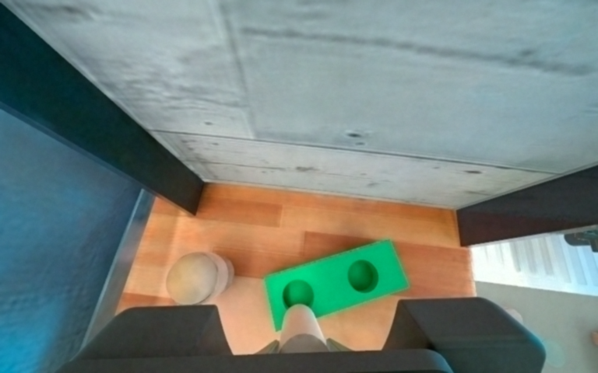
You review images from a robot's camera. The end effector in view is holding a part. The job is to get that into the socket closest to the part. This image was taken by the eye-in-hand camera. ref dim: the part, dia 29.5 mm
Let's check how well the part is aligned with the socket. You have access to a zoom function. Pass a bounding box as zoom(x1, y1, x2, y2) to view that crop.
zoom(230, 223, 380, 373)
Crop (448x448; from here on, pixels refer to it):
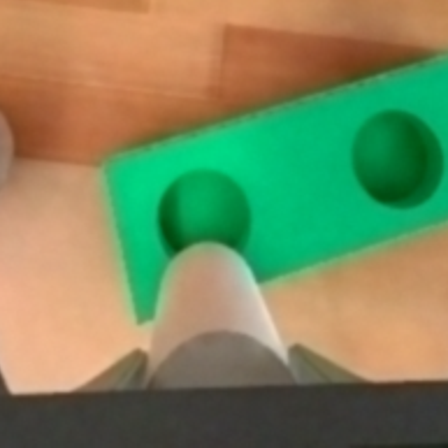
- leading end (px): (208, 297)
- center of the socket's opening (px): (204, 220)
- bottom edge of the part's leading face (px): (208, 354)
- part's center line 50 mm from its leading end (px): (214, 352)
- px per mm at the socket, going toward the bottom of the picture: 3.5
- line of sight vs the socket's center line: 8°
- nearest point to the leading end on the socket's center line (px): (204, 221)
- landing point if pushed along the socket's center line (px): (207, 293)
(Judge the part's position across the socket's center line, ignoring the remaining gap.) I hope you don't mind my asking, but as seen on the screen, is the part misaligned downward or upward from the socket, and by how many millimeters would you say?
Downward, 20.5 mm
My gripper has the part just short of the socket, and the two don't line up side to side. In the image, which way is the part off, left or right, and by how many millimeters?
Right, 1.2 mm
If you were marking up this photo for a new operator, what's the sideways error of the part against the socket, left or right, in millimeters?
Right, 1.2 mm
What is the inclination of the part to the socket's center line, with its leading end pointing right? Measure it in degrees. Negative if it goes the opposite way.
-1
